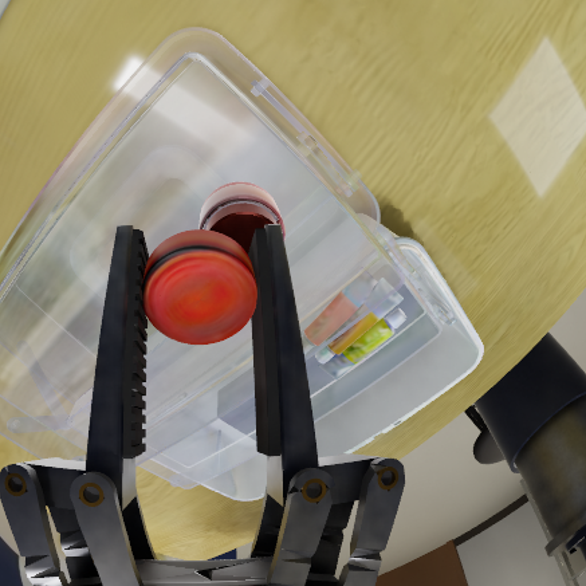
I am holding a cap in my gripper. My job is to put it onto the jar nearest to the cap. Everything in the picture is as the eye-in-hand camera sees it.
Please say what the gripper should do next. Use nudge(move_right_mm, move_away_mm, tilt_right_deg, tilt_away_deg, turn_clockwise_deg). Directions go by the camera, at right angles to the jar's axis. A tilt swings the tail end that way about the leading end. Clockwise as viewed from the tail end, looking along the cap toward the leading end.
nudge(14.8, -1.2, -3, 0, 0)

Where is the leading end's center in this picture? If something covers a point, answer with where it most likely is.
(199, 279)

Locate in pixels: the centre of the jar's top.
(243, 249)

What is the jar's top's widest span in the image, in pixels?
80 px

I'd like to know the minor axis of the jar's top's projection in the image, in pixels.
72 px

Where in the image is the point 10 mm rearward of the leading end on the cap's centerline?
(199, 297)

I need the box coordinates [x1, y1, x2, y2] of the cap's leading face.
[144, 229, 253, 323]

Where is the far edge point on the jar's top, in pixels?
(243, 284)

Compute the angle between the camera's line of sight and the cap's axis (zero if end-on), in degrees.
30°

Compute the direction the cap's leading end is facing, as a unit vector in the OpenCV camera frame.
[-0.02, -0.45, 0.89]

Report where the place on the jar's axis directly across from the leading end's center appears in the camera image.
(247, 275)

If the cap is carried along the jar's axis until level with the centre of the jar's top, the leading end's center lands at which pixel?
(201, 253)
